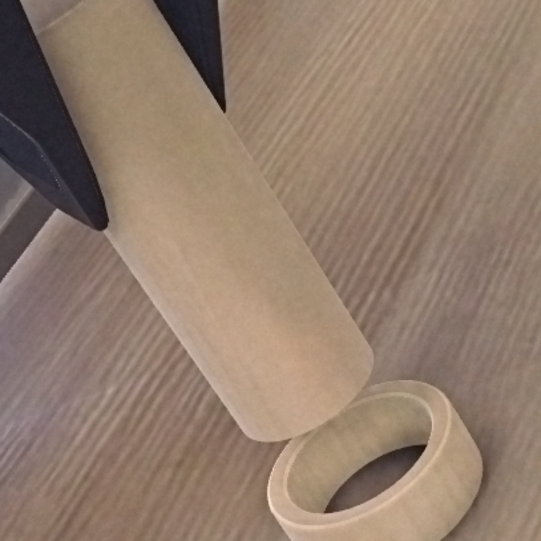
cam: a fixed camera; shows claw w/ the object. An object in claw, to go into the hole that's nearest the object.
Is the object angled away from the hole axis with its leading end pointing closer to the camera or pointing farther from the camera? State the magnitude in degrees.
1° closer
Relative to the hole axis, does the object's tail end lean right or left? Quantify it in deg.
0°
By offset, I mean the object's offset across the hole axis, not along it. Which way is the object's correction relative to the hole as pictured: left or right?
Right
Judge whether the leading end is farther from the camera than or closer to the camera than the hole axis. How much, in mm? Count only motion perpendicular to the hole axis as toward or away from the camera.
2.1 mm farther
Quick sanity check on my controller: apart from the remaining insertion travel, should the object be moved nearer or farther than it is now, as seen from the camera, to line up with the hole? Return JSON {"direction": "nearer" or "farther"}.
{"direction": "nearer"}
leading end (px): [306, 388]
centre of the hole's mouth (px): [356, 450]
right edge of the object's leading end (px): [370, 346]
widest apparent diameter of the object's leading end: 152 px
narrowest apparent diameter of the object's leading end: 74 px
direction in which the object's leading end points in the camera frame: [0.47, 0.72, 0.51]
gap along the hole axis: 17.2 mm
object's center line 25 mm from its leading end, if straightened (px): [243, 293]
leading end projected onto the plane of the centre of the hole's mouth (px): [347, 450]
